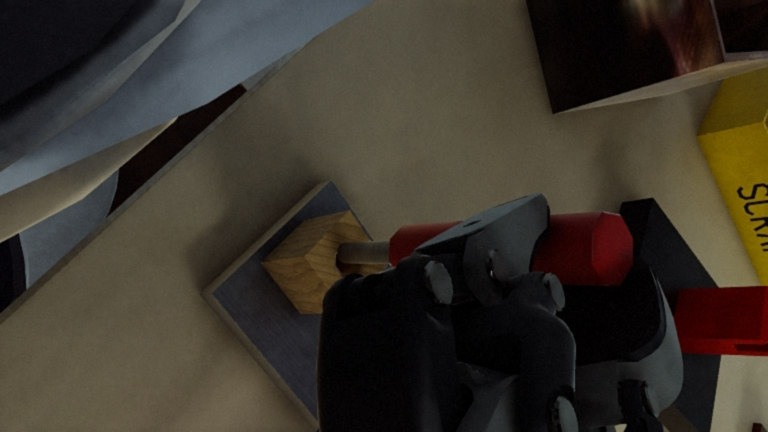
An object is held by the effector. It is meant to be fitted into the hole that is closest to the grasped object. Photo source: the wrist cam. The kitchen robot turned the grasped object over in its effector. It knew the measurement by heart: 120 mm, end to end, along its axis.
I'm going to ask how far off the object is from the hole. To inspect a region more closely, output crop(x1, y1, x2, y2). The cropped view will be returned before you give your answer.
crop(310, 190, 410, 290)
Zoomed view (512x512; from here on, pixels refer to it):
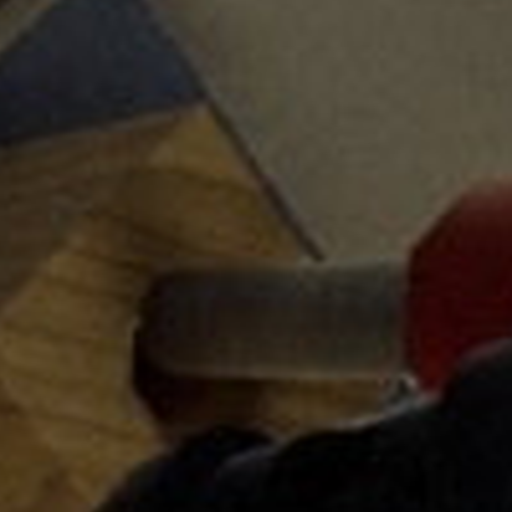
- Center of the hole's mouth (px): (196, 362)
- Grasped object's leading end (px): (180, 321)
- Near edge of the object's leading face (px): (134, 326)
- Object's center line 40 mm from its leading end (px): (501, 317)
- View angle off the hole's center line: 37°
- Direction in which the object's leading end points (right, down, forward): [-0.60, 0.06, 0.80]
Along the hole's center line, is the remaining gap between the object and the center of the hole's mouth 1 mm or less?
Yes
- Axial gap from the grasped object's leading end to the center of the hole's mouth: 1.0 mm
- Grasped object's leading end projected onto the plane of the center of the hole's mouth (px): (173, 322)
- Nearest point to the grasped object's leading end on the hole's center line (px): (204, 361)
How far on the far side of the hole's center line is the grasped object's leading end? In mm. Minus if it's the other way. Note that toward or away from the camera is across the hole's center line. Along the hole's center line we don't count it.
-1.8
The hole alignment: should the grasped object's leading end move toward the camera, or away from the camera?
Away
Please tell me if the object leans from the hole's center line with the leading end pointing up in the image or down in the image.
Up
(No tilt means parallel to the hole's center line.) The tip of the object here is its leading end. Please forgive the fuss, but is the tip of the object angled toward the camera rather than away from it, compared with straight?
No
